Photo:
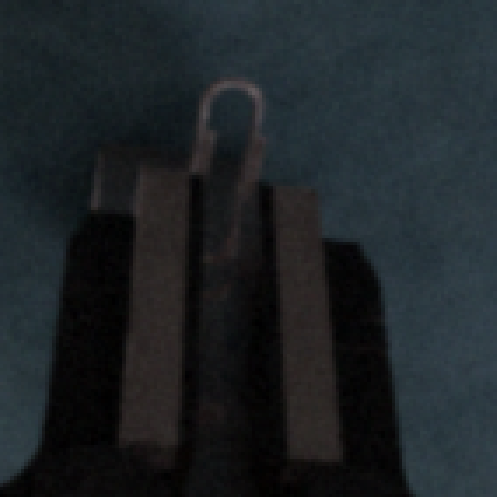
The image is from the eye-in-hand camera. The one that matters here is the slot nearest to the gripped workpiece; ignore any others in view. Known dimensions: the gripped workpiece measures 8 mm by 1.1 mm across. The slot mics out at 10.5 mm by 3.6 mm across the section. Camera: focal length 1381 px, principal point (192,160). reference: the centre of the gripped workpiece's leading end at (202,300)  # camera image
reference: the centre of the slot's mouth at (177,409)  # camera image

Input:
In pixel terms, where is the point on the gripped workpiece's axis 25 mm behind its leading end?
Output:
(236,105)
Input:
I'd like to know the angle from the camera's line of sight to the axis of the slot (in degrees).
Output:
47 degrees
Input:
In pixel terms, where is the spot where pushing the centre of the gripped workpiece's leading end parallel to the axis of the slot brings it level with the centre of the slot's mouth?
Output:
(175,420)
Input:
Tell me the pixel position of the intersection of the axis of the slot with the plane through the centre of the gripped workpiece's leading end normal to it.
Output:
(204,290)
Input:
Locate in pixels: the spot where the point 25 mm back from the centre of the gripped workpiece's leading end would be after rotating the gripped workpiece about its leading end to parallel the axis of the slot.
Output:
(242,121)
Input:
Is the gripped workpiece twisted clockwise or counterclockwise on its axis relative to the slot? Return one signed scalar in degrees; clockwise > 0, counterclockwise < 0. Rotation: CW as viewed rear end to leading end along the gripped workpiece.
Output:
-1
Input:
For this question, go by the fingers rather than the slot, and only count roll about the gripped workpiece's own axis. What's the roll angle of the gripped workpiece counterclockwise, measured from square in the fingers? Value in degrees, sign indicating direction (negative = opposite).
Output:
1
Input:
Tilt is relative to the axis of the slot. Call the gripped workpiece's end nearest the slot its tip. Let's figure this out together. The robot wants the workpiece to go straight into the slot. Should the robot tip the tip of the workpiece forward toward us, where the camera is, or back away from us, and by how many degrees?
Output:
Back away from us, 8 degrees.
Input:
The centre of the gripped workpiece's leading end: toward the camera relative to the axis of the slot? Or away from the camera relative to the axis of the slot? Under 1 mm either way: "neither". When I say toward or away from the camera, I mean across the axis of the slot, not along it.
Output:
toward
